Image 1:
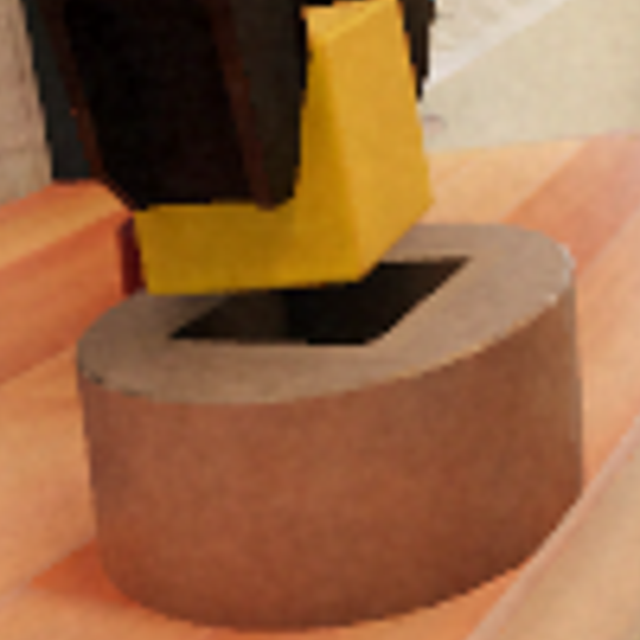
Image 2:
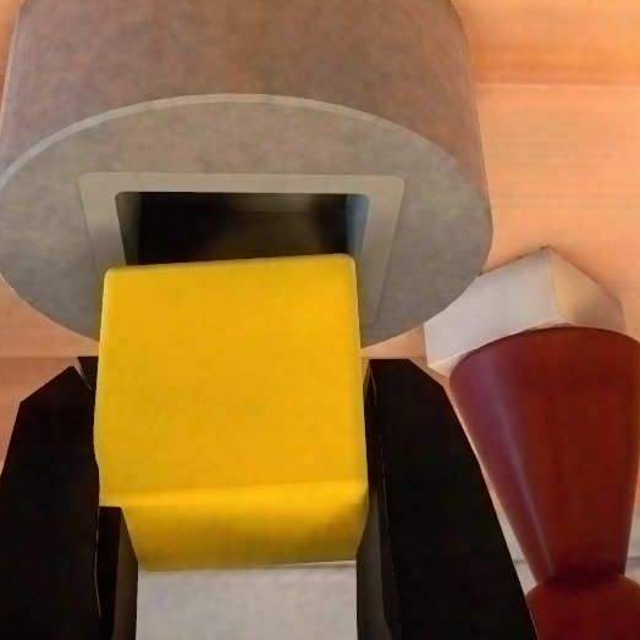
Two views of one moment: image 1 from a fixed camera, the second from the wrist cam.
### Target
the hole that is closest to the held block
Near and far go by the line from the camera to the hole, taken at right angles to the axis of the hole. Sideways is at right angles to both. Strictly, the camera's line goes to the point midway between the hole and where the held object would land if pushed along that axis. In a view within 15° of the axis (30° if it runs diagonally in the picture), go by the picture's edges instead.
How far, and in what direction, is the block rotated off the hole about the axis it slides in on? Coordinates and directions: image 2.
7 degrees counterclockwise
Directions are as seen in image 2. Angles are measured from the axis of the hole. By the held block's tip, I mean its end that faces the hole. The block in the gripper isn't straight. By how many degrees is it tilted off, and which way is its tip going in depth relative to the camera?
2°, tip toward the camera
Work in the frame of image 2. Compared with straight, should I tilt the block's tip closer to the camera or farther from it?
Farther from the camera.
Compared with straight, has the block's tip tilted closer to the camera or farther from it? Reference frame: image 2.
Closer to the camera.
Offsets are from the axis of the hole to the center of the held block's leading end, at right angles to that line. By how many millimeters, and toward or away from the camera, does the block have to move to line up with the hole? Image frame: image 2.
3 mm toward the camera.
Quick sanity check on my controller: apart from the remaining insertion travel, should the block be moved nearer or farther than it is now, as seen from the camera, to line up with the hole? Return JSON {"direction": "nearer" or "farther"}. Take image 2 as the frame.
{"direction": "nearer"}
